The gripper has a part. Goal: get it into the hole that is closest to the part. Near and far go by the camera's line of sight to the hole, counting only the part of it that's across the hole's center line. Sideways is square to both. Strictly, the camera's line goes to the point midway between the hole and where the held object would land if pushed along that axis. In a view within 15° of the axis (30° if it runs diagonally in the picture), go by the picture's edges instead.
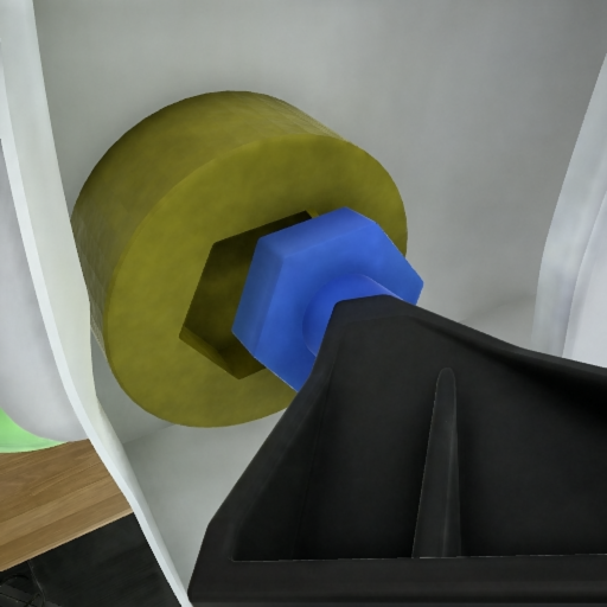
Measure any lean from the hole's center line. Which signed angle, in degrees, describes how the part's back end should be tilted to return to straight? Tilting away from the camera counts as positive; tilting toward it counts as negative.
+10.3°
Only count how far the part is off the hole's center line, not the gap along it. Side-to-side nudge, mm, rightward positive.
-9 mm
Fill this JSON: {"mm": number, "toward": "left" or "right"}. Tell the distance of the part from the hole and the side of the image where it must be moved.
{"mm": 9, "toward": "left"}
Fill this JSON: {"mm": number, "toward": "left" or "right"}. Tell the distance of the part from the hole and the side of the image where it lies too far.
{"mm": 9, "toward": "right"}
